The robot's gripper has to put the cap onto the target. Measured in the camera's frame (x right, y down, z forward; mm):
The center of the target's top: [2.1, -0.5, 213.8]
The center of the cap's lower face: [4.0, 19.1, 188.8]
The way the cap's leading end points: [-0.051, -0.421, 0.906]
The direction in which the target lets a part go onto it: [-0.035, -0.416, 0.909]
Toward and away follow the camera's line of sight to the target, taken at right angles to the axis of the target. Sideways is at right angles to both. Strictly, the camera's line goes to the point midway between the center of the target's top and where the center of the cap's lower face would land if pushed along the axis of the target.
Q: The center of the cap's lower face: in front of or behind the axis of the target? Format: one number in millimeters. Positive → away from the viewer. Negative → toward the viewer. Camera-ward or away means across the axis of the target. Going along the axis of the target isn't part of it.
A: +7
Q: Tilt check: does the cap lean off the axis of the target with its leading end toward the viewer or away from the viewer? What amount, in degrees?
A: 0°
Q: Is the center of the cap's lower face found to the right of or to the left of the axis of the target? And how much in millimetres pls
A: 0 mm
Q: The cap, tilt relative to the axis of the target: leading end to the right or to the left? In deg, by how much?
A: left, 1°
